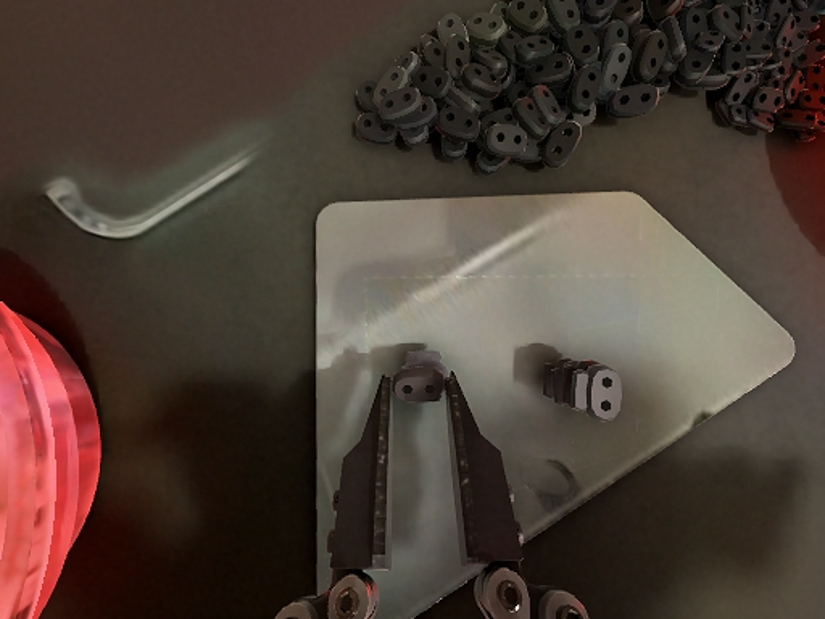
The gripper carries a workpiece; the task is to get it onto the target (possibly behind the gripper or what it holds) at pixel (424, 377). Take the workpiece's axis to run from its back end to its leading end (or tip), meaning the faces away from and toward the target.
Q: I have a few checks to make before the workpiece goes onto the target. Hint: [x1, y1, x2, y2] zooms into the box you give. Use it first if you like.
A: [360, 280, 530, 450]
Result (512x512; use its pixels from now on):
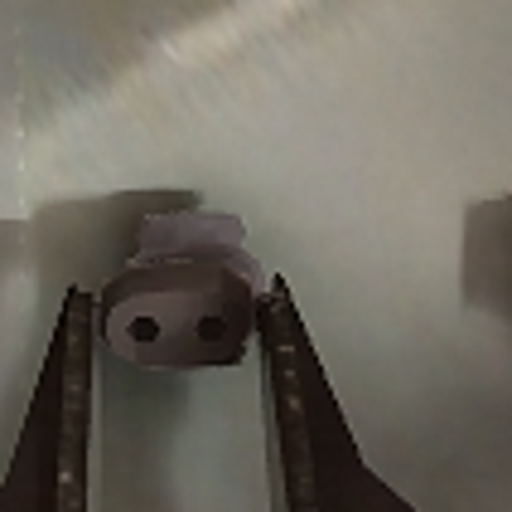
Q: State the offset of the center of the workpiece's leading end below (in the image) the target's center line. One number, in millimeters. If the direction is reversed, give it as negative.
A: -0.1
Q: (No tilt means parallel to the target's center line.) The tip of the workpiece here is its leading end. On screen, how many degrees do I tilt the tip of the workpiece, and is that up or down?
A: 27°, down
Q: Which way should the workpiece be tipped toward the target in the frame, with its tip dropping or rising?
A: dropping
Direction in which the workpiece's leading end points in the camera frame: [-0.02, -0.37, 0.93]
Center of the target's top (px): (195, 292)
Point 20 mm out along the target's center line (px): (201, 313)
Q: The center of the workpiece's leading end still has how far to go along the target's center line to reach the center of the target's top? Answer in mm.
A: Can't tell exactly from nearly end-on: roughly 0 to 10 mm. A side view would settle it.
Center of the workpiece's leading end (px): (175, 297)
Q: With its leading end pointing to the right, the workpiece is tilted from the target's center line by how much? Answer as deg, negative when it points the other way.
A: -1
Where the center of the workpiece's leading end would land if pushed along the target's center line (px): (174, 291)
